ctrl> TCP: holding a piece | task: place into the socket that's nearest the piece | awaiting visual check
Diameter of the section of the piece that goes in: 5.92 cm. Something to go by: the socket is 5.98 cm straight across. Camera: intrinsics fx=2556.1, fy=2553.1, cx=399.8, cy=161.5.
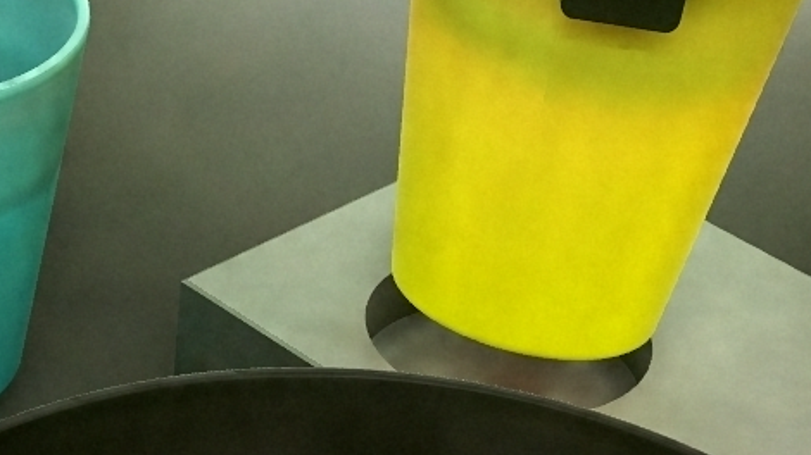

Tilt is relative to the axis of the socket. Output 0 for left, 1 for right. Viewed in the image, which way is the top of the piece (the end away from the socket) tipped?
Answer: 1
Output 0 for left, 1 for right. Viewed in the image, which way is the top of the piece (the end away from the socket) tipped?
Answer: 1
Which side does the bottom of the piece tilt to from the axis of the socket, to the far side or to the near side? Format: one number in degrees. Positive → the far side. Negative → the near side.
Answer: -9
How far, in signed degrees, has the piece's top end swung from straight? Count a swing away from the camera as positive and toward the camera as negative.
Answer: +9°
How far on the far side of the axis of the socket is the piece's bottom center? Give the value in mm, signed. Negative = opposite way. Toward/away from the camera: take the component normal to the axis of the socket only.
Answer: +3
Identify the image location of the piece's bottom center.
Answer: (522, 298)
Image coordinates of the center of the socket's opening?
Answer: (508, 329)
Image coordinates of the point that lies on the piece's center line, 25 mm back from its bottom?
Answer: (548, 188)
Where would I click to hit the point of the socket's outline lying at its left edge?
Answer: (365, 306)
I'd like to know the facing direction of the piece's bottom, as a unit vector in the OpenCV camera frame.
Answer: [-0.20, 0.91, 0.37]
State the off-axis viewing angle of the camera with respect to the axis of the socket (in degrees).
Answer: 56
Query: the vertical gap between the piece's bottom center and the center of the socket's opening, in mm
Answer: 6
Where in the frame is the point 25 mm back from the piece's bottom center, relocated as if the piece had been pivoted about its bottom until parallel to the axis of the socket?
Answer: (538, 195)
